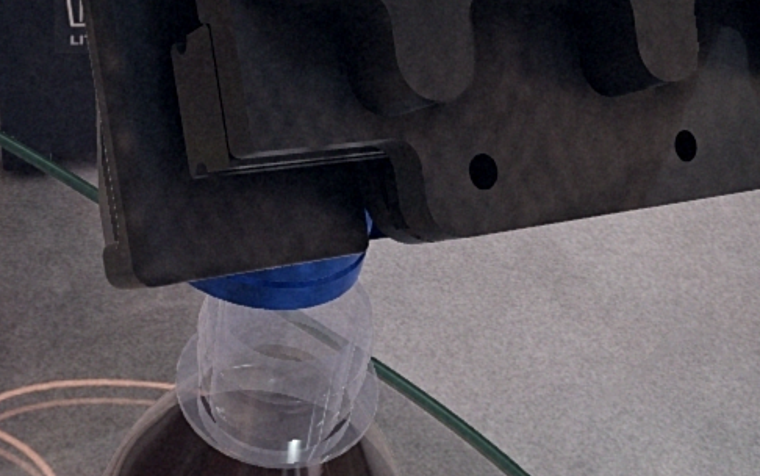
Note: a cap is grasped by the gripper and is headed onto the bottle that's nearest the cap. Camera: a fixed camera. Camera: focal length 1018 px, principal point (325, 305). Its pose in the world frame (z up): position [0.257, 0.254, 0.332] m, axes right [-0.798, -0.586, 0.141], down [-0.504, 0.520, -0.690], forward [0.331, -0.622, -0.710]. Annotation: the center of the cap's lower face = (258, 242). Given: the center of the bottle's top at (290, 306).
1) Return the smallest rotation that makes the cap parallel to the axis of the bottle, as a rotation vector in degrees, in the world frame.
[-8, -1, 0]

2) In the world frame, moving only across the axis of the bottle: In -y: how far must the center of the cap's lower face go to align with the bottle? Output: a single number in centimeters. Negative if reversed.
0.04

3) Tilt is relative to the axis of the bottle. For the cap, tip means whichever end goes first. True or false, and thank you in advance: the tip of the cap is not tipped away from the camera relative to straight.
True

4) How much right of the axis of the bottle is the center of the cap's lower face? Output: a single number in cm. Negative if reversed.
-0.61

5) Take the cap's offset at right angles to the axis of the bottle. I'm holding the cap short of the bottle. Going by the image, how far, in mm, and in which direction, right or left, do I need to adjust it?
6.1 mm, right

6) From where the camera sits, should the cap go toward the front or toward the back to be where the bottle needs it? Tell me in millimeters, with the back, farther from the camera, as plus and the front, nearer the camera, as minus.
-3.4 mm

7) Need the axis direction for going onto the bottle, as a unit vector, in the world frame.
[0.00, 0.00, -1.00]

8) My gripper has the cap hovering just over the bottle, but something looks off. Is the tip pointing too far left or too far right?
Too far left.

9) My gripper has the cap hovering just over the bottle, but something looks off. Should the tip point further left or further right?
Further right.
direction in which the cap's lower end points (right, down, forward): [-0.20, 0.77, 0.60]
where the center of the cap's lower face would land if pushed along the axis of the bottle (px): (253, 284)
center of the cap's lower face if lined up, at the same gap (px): (298, 264)
